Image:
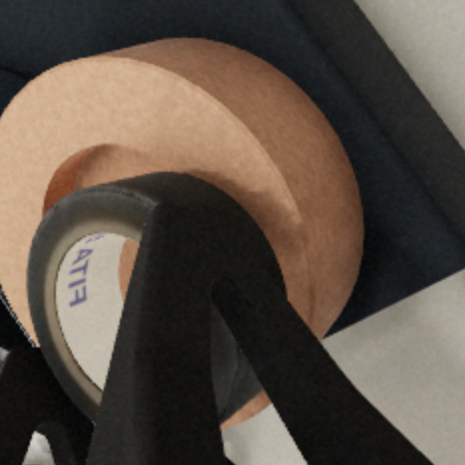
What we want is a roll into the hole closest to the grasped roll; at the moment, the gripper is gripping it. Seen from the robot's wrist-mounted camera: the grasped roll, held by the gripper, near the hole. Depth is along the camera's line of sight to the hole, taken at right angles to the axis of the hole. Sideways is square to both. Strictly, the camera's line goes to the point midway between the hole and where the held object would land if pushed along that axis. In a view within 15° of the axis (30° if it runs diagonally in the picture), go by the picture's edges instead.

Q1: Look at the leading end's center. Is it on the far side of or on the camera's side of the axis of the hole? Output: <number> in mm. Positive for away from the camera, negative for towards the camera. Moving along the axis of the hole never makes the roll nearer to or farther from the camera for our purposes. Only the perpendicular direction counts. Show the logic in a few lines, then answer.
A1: Leading end at [176, 298], hole at [125, 256]
Gap along the axis ≈ 10.6 mm
Pushed straight in, it lands at [202, 276]
Its miss has a component of 51.1 px towards the camera
Scale that way ≈ 3.43 px/mm
Offset = 51.1 / 3.43 = 14.9 mm
Answer: -14.9
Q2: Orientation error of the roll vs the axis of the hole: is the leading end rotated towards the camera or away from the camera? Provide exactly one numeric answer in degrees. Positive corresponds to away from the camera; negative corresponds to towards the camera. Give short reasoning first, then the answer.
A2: If it were straight, the roll would be seen about 42° from end-on
It's seen about 42° from end-on
Its tail end leans 42 - 42 = 0°
Answer: 0
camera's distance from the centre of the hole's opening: 15.9 cm
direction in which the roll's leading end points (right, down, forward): [0.57, -0.17, 0.81]
